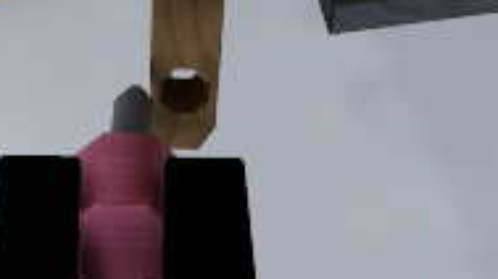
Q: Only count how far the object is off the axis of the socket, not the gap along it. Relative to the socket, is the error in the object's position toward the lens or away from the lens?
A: Toward the lens
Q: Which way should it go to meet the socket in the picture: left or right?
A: Right
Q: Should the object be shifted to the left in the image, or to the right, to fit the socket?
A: It should be shifted to the right.
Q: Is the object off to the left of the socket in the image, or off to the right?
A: It's off to the left.
